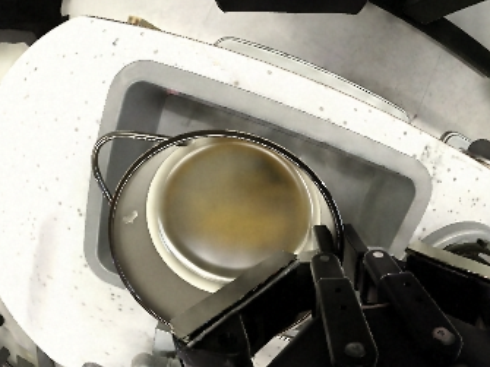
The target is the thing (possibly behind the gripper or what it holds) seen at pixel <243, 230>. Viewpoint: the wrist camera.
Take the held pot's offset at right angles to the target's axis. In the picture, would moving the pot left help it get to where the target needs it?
No
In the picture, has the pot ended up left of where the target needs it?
Yes
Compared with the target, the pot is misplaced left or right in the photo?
Left
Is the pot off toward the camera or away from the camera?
toward the camera
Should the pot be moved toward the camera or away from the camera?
away from the camera
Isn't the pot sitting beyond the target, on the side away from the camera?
No
